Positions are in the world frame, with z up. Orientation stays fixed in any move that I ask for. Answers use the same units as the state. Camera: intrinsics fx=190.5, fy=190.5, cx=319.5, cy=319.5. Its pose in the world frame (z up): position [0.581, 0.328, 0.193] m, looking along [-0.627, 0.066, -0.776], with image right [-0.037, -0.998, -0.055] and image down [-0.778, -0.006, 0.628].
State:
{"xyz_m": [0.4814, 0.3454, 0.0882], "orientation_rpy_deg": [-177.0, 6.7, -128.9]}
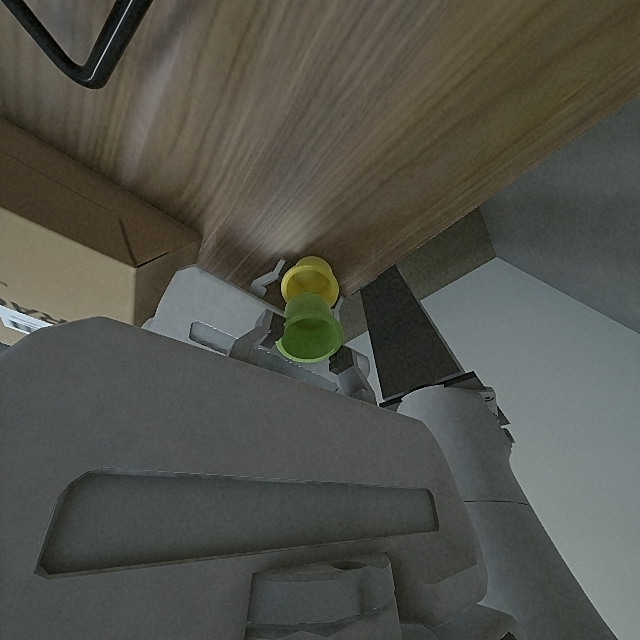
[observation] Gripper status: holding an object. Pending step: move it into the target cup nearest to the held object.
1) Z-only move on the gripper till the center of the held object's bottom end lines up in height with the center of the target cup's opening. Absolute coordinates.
[0.4814, 0.3454, 0.0670]
